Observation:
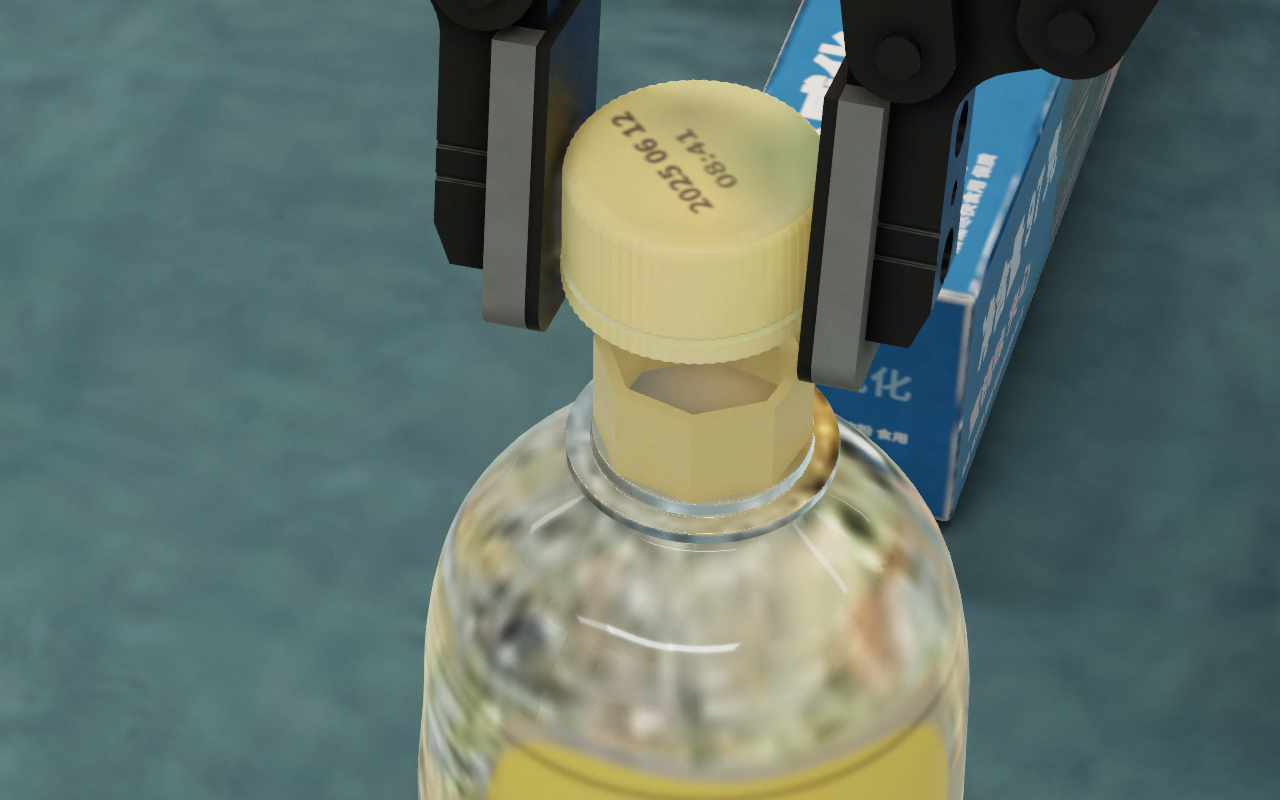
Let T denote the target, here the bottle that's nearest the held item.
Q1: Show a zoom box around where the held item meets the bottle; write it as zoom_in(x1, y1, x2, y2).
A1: zoom_in(550, 40, 970, 460)
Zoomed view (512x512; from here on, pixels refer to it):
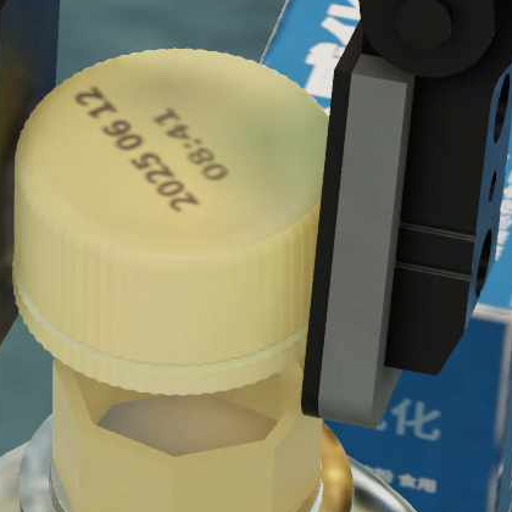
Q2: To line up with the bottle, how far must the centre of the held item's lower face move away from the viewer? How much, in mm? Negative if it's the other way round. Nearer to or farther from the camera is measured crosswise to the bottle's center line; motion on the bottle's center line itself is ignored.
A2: -2.1
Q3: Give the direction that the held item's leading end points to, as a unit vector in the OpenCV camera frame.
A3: [0.00, 0.72, 0.69]
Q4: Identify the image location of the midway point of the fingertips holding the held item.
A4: [173, 282]
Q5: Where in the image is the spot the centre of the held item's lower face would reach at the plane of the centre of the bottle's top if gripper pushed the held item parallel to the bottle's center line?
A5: [176, 357]
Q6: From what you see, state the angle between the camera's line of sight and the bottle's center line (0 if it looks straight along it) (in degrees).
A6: 46.6
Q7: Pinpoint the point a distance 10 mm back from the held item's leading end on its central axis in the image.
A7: [178, 202]
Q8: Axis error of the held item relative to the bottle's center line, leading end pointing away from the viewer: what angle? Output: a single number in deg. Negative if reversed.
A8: -0.1
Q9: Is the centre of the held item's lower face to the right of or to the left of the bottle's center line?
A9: Left
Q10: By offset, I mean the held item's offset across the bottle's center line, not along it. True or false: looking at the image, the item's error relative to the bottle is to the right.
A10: False
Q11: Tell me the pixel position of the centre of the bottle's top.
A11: [188, 373]
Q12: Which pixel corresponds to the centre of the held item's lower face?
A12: [178, 283]
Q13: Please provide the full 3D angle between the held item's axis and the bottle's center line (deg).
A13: 0.7
